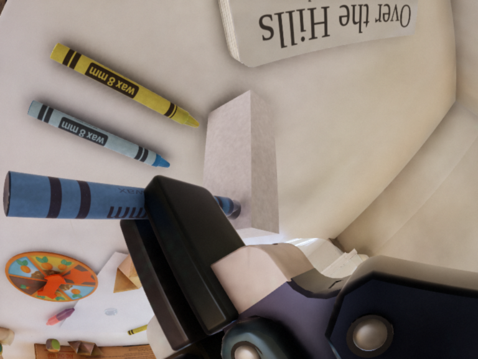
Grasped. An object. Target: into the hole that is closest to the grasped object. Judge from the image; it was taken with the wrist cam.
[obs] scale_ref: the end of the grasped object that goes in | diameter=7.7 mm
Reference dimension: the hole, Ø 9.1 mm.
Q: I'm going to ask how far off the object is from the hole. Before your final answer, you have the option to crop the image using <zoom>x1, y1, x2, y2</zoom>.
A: <zoom>170, 150, 270, 250</zoom>
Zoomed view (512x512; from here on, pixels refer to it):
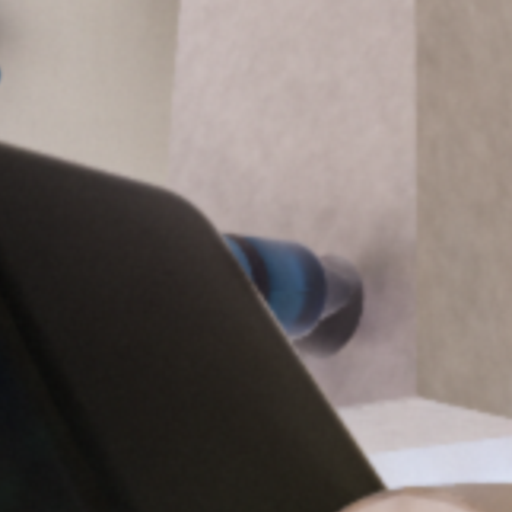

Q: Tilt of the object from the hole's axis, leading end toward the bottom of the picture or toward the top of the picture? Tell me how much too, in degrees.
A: 8 degrees up

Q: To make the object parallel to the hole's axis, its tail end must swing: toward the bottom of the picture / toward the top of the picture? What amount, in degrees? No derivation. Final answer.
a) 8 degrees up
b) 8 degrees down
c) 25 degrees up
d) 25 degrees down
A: a

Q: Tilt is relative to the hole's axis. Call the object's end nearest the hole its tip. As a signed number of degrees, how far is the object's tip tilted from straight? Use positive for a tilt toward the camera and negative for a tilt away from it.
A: -18°

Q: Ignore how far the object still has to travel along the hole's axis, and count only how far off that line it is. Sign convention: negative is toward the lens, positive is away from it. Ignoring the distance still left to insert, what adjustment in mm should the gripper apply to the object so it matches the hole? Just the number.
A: 1.6

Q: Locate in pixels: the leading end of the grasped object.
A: (340, 291)

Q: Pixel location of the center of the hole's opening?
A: (323, 306)

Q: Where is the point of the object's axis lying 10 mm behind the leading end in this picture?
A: (280, 289)

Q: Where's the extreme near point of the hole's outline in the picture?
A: (360, 318)

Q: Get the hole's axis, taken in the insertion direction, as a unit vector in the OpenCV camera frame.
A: [0.66, 0.29, 0.69]

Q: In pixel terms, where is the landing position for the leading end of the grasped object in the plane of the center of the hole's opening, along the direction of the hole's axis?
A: (342, 291)

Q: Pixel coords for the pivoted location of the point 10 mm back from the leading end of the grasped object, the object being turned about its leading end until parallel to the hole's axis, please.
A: (255, 263)

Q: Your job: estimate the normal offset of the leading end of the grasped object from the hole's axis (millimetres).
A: 2.3
